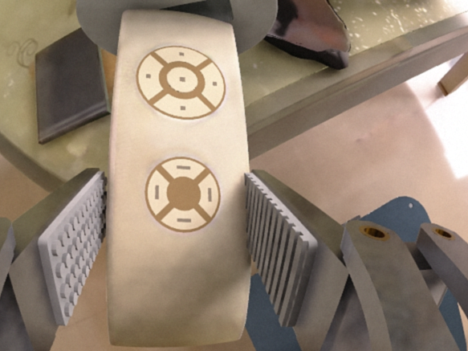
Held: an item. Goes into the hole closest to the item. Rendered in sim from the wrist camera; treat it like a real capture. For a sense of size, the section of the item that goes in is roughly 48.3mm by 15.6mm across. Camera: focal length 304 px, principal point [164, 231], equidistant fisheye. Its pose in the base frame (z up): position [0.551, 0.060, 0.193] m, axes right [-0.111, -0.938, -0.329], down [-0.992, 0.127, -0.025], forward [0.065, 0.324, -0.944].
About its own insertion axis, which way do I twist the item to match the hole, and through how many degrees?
Counterclockwise, through 28 degrees.

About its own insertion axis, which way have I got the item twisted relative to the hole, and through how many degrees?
Clockwise, through 28 degrees.

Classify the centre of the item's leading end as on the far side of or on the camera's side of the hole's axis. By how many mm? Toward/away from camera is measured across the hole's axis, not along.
camera's side, 0.3 mm

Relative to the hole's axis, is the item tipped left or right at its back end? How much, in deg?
left, 1°

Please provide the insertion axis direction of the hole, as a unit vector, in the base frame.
[0.99, -0.11, 0.00]

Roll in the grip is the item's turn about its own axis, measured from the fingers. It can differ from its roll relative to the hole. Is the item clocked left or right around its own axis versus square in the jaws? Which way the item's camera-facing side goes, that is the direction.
right

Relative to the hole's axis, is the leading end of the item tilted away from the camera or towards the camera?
away

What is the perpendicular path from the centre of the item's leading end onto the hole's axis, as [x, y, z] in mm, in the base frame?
[0.0, 0.0, -0.3]

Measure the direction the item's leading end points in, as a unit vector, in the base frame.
[0.99, -0.12, -0.04]

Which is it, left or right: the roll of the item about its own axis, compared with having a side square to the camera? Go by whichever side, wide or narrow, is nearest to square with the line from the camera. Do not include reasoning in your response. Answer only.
right

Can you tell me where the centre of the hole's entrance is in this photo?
[177, 17]

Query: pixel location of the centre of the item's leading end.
[177, 20]

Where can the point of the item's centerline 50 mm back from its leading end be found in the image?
[177, 117]

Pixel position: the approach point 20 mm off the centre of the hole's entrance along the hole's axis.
[178, 51]

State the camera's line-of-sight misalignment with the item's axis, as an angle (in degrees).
47°

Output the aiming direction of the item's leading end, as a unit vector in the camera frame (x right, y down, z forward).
[0.01, -1.00, 0.06]

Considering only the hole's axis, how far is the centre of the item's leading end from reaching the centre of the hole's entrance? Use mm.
2.1 mm

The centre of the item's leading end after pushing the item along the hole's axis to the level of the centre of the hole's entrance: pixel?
[177, 17]

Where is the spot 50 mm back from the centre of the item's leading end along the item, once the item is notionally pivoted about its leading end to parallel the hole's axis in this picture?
[179, 119]
